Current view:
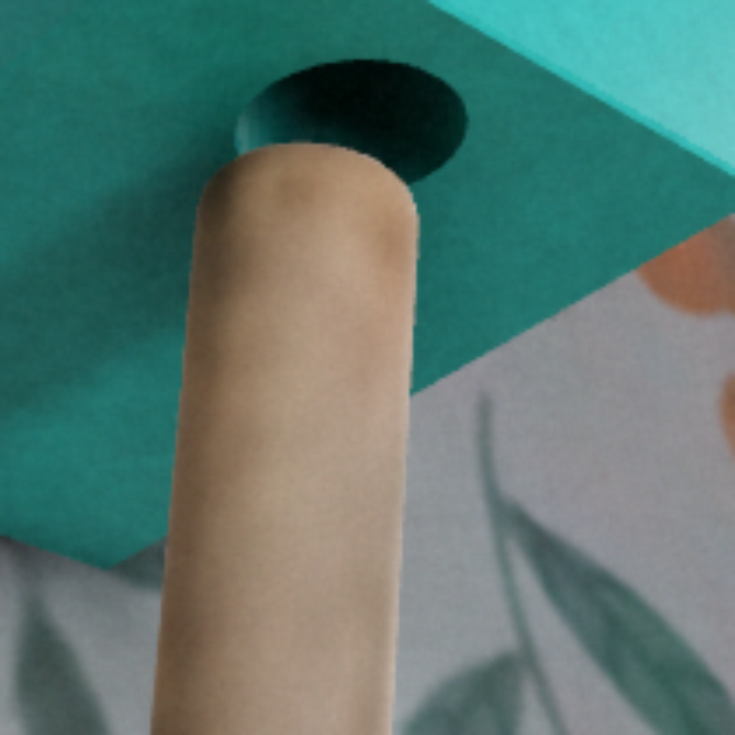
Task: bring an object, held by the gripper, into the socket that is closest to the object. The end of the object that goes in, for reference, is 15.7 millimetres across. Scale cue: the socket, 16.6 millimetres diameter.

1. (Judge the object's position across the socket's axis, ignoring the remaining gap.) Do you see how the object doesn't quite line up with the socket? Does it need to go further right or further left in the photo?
It needs to go further right.
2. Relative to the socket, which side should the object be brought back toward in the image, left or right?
Right
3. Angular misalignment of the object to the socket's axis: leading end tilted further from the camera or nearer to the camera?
nearer
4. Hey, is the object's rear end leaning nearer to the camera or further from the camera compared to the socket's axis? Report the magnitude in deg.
further, 5.6 degrees
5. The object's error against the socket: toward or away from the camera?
Away
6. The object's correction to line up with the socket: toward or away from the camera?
Toward
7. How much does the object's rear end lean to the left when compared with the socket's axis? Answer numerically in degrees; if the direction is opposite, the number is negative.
8.0
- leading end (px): (311, 166)
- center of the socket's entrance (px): (351, 131)
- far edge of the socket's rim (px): (356, 197)
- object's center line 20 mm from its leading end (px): (293, 422)
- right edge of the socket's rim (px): (468, 120)
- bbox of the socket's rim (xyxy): [235, 59, 467, 198]
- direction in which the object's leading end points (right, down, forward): [0.07, -0.92, 0.38]
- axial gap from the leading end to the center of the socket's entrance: 1.3 mm
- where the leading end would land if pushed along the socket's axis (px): (309, 151)
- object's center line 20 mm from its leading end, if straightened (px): (332, 408)
